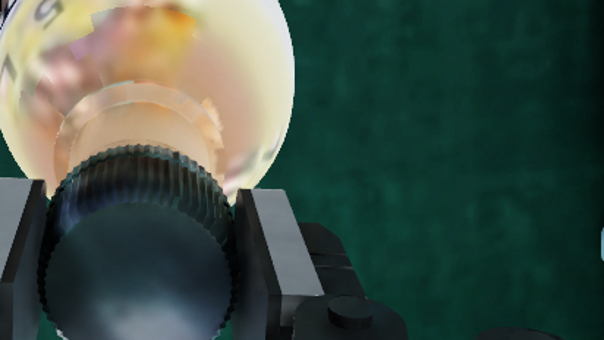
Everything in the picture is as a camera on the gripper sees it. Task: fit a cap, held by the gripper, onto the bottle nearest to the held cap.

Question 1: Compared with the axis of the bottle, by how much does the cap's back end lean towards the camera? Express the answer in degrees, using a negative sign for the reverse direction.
3
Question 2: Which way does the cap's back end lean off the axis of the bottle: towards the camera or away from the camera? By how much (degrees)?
Towards, 3 deg
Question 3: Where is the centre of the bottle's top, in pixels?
[138, 207]
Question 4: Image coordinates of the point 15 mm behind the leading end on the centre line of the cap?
[138, 280]
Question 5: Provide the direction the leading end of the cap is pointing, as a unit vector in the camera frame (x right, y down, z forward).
[0.01, -0.28, 0.96]
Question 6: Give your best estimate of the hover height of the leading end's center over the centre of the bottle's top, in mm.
7.4 mm
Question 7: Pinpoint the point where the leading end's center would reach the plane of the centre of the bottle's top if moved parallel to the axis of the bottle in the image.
[140, 208]
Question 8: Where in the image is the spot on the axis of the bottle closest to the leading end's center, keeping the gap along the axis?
[137, 230]
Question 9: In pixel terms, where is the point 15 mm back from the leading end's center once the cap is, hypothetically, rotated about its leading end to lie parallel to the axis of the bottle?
[137, 286]
